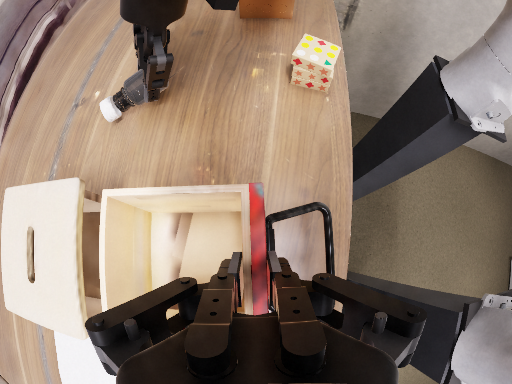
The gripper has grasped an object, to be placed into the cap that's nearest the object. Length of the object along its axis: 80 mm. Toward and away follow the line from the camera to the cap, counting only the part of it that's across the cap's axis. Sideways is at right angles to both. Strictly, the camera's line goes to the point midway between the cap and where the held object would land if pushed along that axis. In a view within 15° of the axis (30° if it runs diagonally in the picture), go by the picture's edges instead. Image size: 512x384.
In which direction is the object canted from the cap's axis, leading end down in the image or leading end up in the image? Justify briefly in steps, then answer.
Leading end at [119, 103]
30 mm back along its center line: [134, 92]
If it were straight, that would be at [135, 93]
The difference has a component of 2.3 px up in the image
At about 0.64 px/mm, that's 2.3 / 0.64 = 3.6 mm
Its rear end leans asin(3.6 / 30) = 7° that way, so its leading end points down in the image
Answer: down

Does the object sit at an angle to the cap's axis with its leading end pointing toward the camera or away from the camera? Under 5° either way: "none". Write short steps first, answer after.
If it were straight, the object would be seen about 76° from end-on
It's seen about 68° from end-on
Its rear end leans 76 - 68 = 8° toward the camera, so its leading end points away from the camera
Answer: away

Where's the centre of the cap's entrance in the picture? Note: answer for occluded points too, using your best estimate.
[115, 106]

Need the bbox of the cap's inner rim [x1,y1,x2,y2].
[109, 96, 121, 115]

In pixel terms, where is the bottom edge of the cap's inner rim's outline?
[120, 115]

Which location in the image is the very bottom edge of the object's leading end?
[124, 112]

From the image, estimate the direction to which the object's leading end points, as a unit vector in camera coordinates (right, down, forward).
[-0.88, 0.47, 0.08]

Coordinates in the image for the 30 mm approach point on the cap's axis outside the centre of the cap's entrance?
[132, 95]

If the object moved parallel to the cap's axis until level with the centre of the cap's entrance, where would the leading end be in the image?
[116, 105]

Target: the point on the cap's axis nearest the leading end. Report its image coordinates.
[118, 104]
